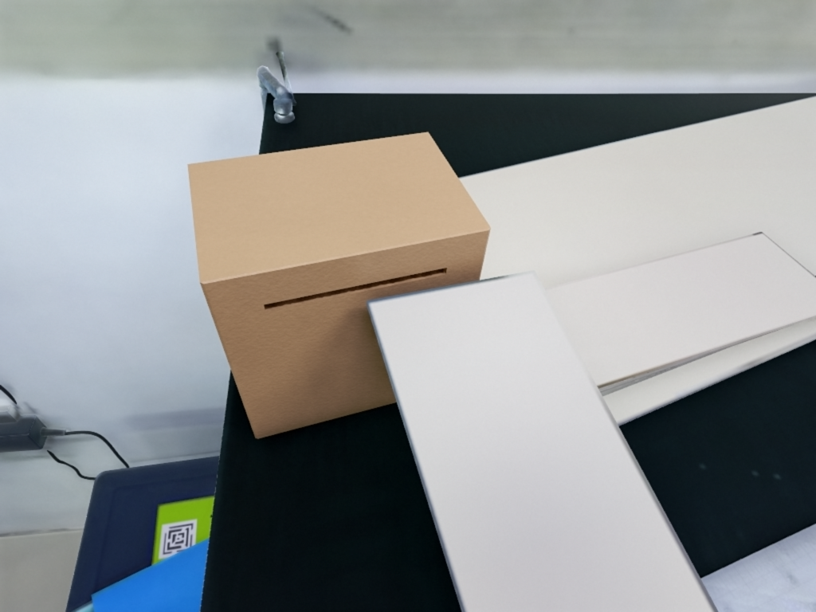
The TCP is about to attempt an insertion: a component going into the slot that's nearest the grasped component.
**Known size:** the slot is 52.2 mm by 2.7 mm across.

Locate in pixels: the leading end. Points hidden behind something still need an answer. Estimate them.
(452, 285)
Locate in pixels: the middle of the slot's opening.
(359, 288)
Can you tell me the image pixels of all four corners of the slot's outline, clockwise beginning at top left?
(263, 304), (446, 267), (445, 274), (265, 311)
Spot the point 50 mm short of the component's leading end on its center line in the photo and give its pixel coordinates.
(522, 449)
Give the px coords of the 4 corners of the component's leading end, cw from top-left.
(366, 300), (533, 268), (531, 272), (366, 304)
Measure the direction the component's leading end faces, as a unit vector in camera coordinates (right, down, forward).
[-0.29, -0.80, 0.52]
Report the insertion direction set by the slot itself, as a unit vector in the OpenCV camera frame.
[-0.32, -0.72, 0.61]
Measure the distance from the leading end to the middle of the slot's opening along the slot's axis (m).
0.004 m
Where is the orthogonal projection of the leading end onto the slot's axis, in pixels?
(363, 299)
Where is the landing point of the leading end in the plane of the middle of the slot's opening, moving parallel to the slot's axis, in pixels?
(447, 275)
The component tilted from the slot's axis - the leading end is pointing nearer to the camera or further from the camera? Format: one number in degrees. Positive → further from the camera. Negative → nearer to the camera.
-6.5
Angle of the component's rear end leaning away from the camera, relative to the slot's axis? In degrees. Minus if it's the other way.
6.5
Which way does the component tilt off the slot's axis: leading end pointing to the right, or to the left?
Right
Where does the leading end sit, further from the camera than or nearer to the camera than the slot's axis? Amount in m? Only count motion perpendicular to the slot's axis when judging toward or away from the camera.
Further, 0.011 m
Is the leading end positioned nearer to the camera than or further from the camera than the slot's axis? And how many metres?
Further, 0.011 m
